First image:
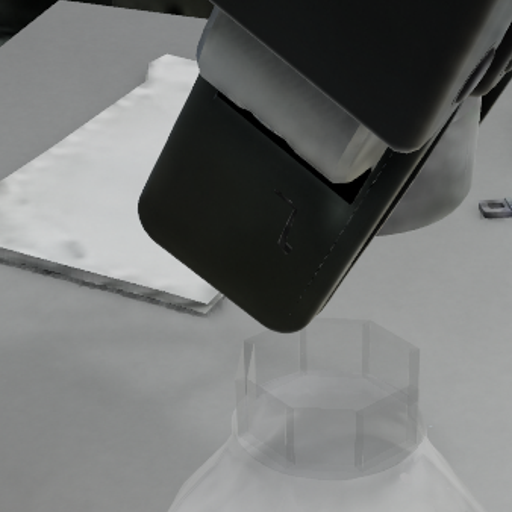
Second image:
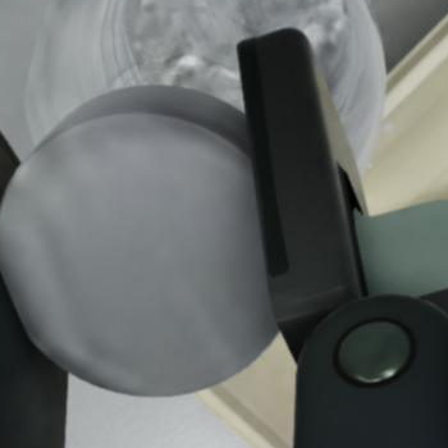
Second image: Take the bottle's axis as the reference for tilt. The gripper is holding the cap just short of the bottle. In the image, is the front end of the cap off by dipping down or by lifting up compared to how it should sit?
up
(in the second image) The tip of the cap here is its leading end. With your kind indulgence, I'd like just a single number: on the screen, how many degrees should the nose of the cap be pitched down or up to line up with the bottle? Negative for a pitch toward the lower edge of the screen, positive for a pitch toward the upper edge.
-3°
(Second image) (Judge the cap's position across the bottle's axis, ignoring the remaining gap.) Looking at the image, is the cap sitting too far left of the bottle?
No
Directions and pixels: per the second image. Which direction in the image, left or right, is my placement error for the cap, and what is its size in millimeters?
Right, 1.8 mm
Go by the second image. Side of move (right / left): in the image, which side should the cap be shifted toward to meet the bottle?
Left
